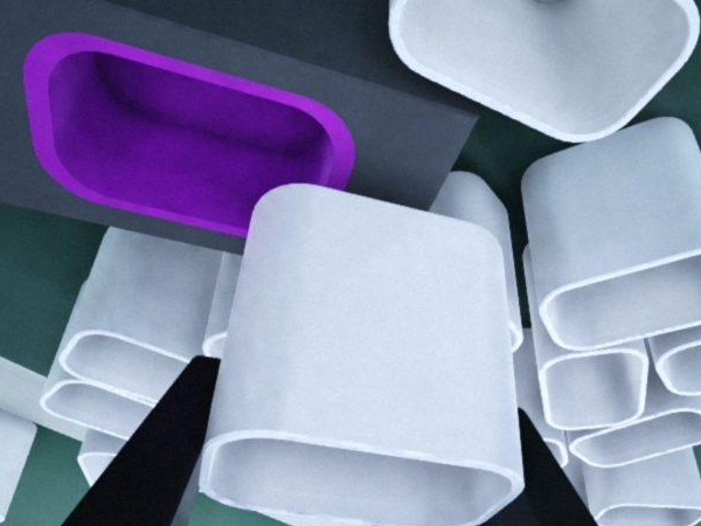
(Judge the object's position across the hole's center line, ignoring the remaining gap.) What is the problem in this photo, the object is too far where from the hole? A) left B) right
B

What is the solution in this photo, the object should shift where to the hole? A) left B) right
A

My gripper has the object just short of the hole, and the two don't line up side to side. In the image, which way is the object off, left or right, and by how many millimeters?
Right, 32.6 mm

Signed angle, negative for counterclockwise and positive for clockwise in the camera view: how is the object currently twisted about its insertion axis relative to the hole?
-1.8°

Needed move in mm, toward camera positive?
1.3 mm
